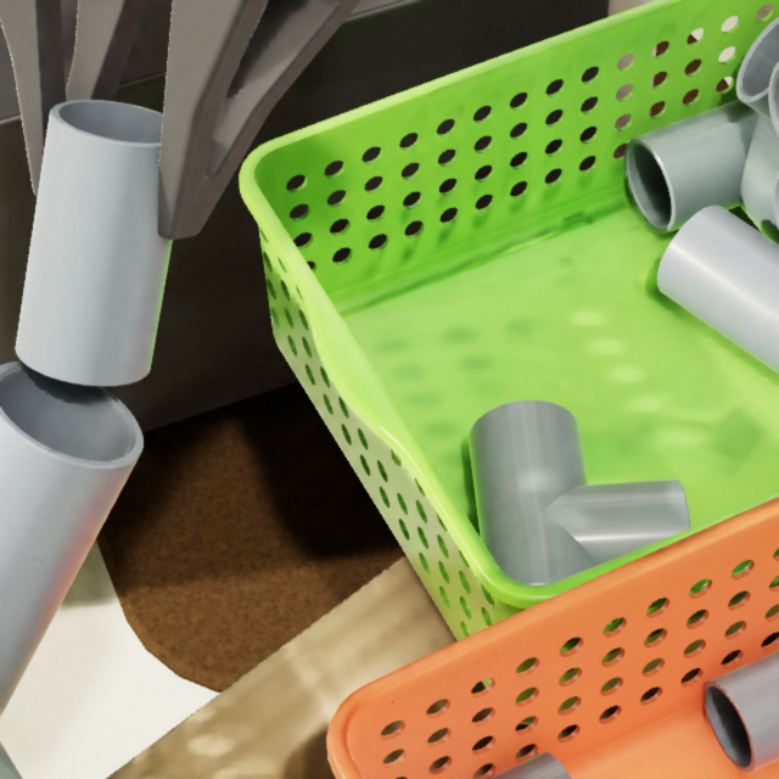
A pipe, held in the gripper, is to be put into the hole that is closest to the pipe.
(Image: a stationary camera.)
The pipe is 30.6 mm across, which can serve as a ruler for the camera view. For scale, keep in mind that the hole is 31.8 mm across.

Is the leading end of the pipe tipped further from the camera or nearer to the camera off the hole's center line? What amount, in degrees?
5° nearer
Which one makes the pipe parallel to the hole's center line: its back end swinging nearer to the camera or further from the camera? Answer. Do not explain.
Nearer
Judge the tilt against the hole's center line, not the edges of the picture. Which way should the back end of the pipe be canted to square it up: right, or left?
It should be canted right.
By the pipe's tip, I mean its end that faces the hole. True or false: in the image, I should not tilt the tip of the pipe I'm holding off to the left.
False
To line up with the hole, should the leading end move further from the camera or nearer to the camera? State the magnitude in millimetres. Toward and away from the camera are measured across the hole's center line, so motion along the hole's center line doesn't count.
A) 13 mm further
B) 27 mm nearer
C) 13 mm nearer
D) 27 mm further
C
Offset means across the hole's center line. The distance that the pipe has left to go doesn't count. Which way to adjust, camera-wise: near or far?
Near.
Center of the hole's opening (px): (66, 412)
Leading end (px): (83, 358)
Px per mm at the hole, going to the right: 4.5
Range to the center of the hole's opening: 49.9 cm
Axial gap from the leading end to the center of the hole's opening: 7 mm
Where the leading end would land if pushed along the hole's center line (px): (70, 383)
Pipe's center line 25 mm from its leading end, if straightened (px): (127, 269)
